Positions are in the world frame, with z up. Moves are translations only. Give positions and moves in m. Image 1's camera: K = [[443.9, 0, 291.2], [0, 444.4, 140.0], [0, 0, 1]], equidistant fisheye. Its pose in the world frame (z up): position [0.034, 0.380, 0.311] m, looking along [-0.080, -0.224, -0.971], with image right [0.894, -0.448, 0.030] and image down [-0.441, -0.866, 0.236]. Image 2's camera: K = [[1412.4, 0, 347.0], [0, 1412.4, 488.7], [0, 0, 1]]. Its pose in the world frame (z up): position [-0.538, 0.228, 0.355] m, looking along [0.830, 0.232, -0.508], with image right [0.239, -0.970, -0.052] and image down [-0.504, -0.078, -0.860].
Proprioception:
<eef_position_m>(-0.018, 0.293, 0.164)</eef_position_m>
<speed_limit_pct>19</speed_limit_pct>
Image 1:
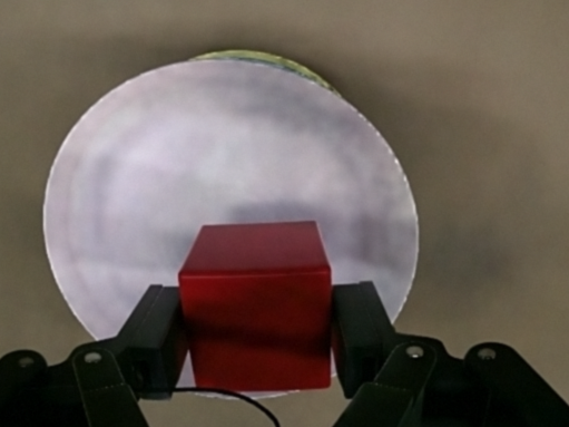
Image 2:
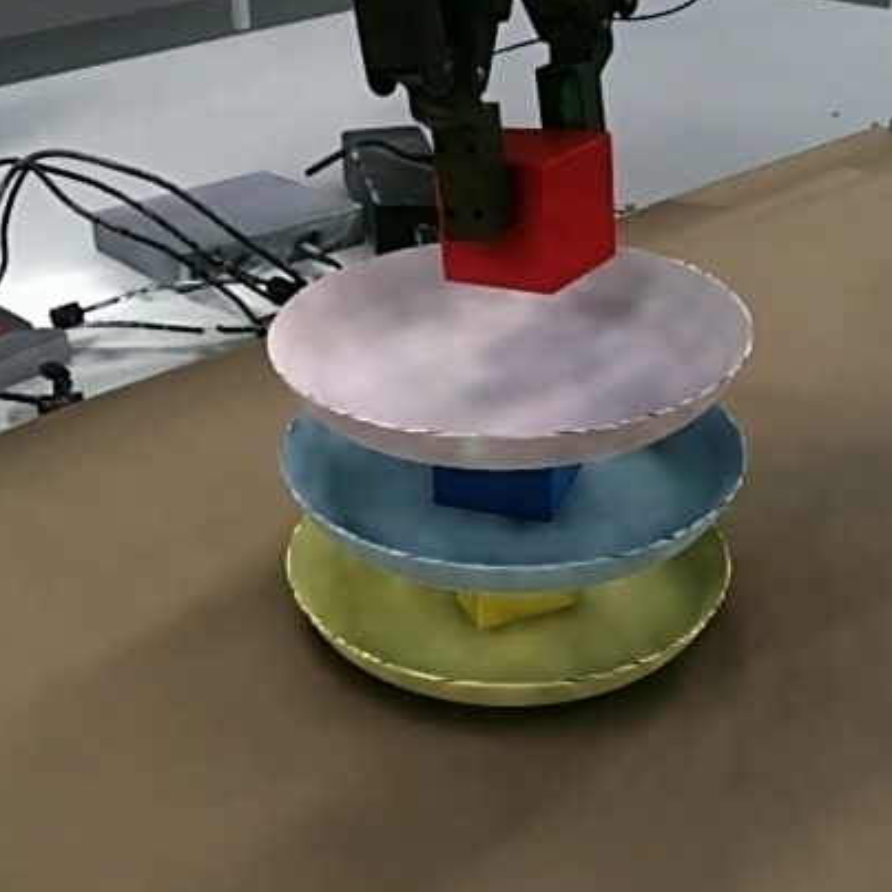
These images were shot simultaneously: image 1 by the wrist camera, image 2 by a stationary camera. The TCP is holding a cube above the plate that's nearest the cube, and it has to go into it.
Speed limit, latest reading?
19%

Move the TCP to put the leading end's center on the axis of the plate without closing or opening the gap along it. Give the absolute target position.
(-0.036, 0.301, 0.164)
